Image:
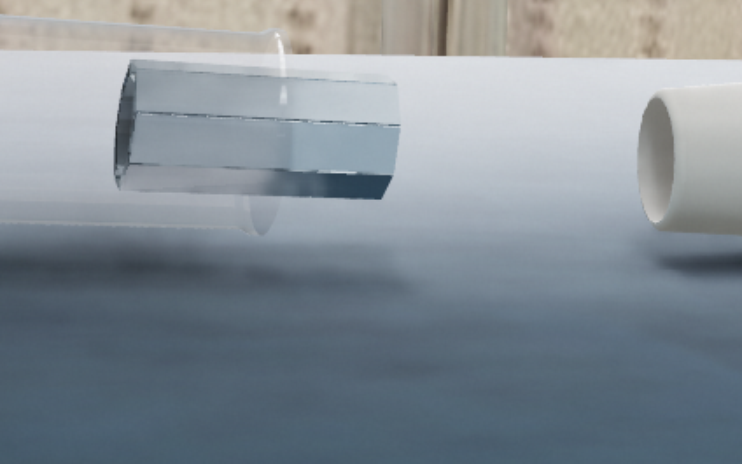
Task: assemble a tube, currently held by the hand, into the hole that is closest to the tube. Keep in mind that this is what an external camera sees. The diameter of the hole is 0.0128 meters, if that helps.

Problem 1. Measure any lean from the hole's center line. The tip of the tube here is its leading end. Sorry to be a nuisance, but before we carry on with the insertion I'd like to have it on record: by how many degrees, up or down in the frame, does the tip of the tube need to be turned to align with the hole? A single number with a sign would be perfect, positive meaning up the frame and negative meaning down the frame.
+3°
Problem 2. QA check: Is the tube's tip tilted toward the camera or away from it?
The tip is tilted 5° away from the camera.
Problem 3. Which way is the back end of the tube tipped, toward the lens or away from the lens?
Toward the lens
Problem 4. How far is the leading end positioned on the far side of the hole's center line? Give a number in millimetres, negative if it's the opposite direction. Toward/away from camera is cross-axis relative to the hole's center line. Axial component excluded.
-1
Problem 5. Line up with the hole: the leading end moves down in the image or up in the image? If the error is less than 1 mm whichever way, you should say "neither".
Down
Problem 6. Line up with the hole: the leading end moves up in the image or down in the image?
Down
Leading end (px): [383, 136]
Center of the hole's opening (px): [655, 159]
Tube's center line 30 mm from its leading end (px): [61, 121]
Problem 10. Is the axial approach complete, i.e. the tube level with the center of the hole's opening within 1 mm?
No
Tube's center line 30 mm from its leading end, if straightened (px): [58, 138]
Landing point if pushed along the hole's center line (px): [658, 135]
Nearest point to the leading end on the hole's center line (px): [381, 162]
